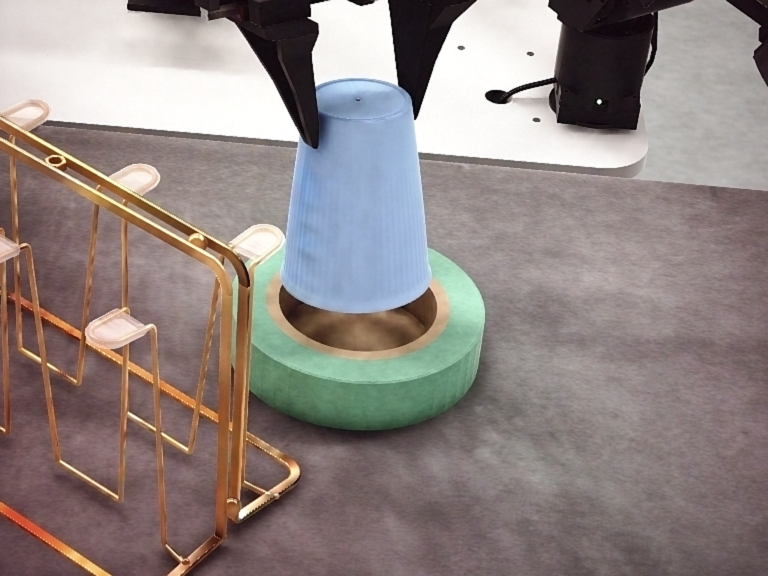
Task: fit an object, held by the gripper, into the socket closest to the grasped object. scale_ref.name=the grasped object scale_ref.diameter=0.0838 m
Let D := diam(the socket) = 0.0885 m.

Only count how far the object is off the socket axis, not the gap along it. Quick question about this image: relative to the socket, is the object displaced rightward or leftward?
It's displaced leftward.

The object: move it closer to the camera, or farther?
Closer

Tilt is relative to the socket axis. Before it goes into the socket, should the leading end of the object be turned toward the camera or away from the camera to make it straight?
away

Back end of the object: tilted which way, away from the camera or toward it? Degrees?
Away from the camera, 6°

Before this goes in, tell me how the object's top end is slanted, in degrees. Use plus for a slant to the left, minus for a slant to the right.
+4°

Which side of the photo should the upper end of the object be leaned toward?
The right.
